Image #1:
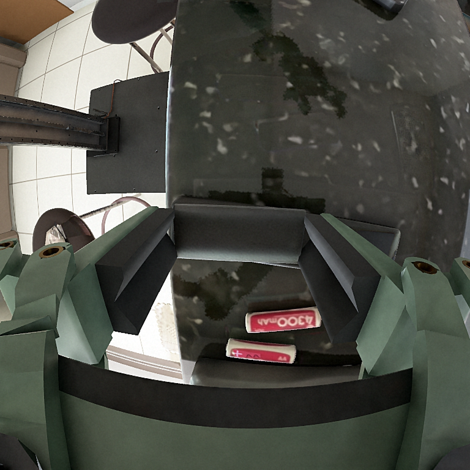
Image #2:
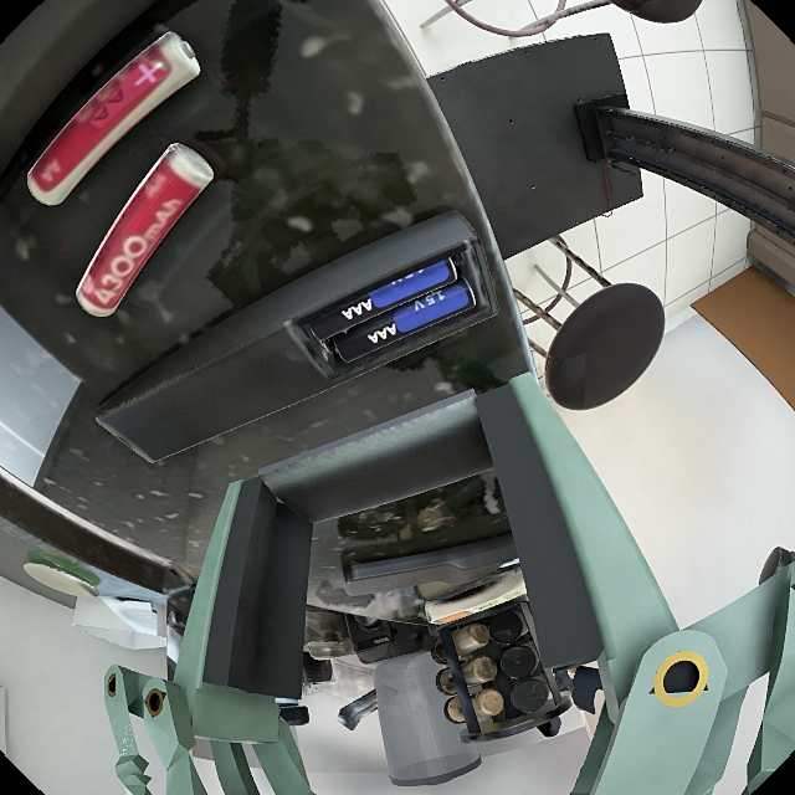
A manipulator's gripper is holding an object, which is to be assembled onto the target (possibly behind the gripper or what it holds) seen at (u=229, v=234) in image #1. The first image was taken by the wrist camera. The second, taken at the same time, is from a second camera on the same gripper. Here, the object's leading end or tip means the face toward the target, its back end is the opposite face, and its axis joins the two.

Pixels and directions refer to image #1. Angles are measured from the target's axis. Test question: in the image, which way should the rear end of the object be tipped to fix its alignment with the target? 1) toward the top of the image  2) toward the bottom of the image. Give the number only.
1
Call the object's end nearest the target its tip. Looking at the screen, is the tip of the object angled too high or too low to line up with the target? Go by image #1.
Too high
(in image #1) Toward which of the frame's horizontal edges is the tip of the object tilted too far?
Toward the top edge
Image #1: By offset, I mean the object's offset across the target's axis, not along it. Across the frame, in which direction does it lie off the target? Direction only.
right
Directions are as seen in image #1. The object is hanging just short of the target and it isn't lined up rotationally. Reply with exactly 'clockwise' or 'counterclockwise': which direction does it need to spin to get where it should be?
clockwise
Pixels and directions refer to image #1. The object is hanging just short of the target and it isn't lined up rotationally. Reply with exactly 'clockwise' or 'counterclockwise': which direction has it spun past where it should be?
counterclockwise
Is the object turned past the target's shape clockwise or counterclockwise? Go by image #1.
counterclockwise
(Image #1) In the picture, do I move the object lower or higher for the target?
Move it lower in the picture.
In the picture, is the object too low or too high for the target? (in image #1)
It's too high in the picture.
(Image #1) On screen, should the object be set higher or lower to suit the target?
lower
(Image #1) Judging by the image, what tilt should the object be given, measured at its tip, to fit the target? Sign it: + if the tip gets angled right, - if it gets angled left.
7°
